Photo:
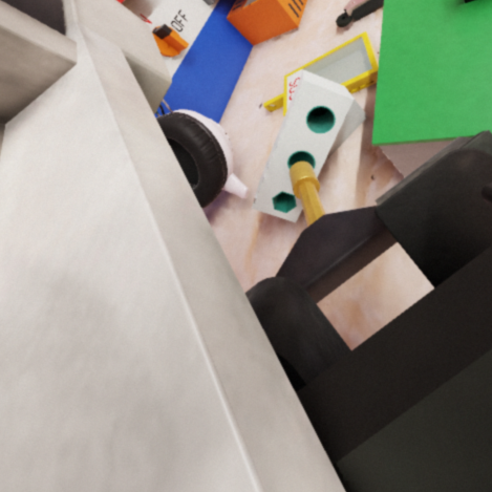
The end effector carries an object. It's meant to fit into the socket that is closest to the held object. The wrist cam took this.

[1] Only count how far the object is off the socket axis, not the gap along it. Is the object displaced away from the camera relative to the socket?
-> No

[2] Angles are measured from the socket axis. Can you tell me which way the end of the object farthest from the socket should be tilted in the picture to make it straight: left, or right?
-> Left
